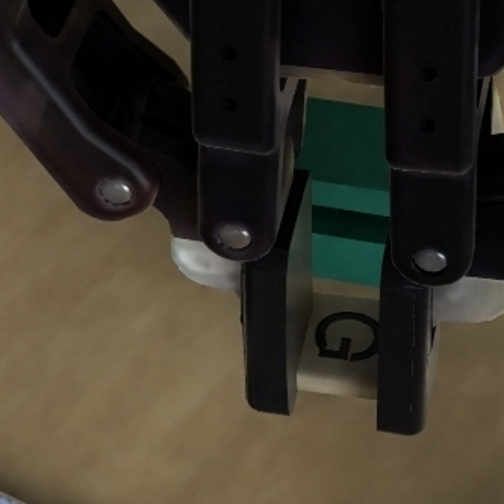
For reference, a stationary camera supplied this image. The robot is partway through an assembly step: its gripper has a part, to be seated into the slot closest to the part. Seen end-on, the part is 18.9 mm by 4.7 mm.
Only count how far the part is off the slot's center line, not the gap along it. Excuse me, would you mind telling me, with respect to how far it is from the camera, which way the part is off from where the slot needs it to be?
Too near the camera
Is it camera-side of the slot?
Yes.
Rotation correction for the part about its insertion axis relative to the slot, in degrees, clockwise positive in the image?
+4
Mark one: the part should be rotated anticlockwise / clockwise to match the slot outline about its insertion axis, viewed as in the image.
clockwise
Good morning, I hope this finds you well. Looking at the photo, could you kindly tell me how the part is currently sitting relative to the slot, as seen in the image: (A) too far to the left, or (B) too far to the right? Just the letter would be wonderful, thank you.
B
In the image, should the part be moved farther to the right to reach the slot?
No
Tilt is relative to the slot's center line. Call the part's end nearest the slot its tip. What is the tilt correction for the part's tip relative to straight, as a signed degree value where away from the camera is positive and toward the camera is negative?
+6°
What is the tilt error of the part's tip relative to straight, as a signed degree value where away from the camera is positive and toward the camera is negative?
-6°
